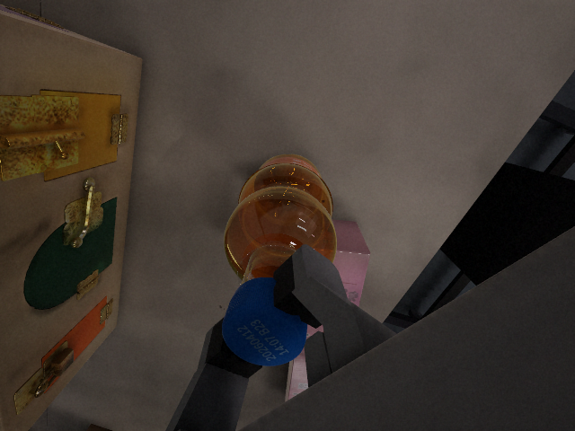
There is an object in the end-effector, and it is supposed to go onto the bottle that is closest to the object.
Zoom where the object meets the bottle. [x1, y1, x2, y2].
[220, 240, 350, 370]
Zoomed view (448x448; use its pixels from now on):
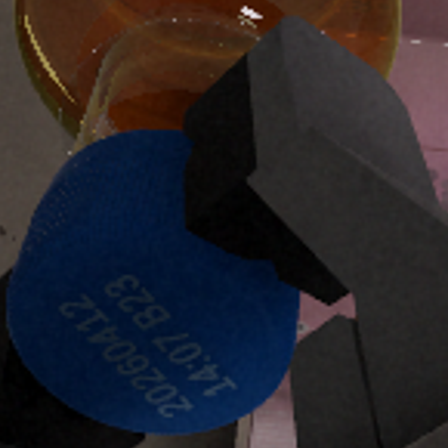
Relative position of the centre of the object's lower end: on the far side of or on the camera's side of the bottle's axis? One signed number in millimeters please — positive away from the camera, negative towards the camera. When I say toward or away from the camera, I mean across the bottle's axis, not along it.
+1.9
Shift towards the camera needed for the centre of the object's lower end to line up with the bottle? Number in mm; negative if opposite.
+1.9
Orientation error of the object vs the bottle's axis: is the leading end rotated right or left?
Right
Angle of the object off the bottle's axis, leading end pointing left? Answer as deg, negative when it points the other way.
-3
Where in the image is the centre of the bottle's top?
(185, 150)
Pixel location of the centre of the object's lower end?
(171, 231)
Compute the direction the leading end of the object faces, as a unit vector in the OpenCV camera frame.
[0.11, -0.39, 0.91]
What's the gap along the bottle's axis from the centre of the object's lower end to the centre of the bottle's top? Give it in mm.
11.3 mm
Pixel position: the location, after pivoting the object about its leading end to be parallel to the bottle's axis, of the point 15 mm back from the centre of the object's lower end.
(152, 351)
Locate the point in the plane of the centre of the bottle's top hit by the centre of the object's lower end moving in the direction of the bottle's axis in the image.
(181, 162)
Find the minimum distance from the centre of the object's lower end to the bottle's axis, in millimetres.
1.9 mm
